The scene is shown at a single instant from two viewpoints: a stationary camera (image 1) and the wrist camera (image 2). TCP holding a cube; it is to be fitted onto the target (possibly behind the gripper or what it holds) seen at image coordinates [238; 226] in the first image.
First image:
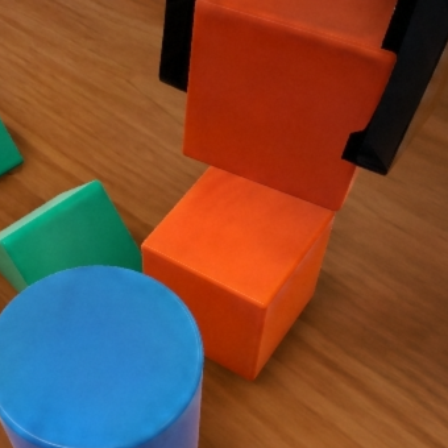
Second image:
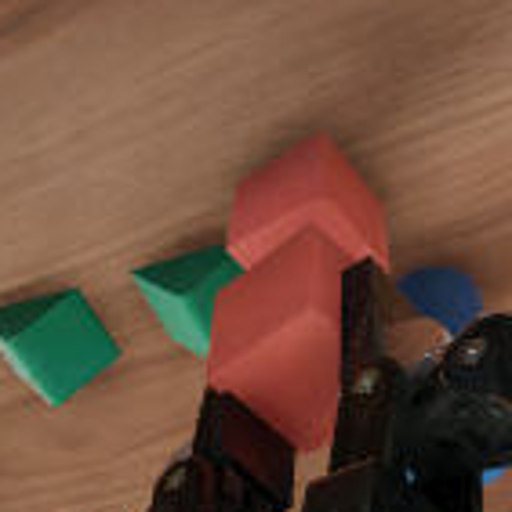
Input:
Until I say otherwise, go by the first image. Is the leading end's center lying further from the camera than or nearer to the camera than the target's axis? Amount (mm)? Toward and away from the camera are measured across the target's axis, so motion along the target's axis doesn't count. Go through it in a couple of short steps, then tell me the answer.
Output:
The first image: leading end at (289, 131), target at (238, 226)
The second image: leading end at (308, 297), target at (308, 262)
Let g be the gap along the axis, d the offset away from the first image's camera, and s the offset to the right in the first image
s ≈ 6.8 mm
In the first image it looks 17.6 mm out along the axis: 0.66 g + 0.75 d - 0.03 s = 17.6
In the second image it looks 7.6 mm out along the axis: 0.62 g - 0.39 d - 0.68 s = 7.6
Solving: g = 22.3 mm, d = 4.1 mm
=> 4.1 mm further
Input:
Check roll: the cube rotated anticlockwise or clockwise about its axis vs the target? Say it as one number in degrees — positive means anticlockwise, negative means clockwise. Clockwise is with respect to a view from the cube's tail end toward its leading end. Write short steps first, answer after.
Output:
Across its leading end, its midline runs from (215, 106) to (367, 158)
Matched to the target, that would run from (220, 101) to (364, 164)
So it's rolled about 6° anticlockwise
=> 6
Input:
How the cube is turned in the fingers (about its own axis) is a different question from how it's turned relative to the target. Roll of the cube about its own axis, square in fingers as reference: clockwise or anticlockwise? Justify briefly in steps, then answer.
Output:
Across its leading end, its midline runs from (215, 106) to (367, 158)
Square in the fingers, that would run from (219, 102) to (364, 163)
So it's rolled about 5° anticlockwise
=> anticlockwise
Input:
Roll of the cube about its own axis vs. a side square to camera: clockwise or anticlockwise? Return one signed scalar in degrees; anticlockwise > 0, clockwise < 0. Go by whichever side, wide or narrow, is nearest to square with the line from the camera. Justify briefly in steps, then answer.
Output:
Across its leading end, its midline runs from (215, 106) to (367, 158)
Square to the camera, that would run from (210, 117) to (371, 147)
So it's rolled about 12° clockwise
=> -12
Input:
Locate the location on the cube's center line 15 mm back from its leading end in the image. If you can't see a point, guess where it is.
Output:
(307, 59)
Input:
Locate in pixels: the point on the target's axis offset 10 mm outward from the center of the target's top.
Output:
(242, 192)
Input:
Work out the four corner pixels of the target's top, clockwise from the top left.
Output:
(215, 157), (338, 209), (266, 308), (138, 244)
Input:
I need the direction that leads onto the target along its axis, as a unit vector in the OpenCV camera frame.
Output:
[0.10, 0.56, 0.82]
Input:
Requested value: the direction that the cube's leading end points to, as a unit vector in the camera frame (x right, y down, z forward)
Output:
[0.04, 0.55, 0.84]
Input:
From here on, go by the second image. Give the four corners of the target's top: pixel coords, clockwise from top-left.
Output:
(223, 250), (323, 192), (392, 273), (296, 324)
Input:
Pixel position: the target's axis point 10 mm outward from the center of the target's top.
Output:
(308, 288)
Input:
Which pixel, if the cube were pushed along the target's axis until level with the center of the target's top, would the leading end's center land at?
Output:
(309, 236)
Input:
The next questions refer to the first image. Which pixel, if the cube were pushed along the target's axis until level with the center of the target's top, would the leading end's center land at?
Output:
(274, 216)
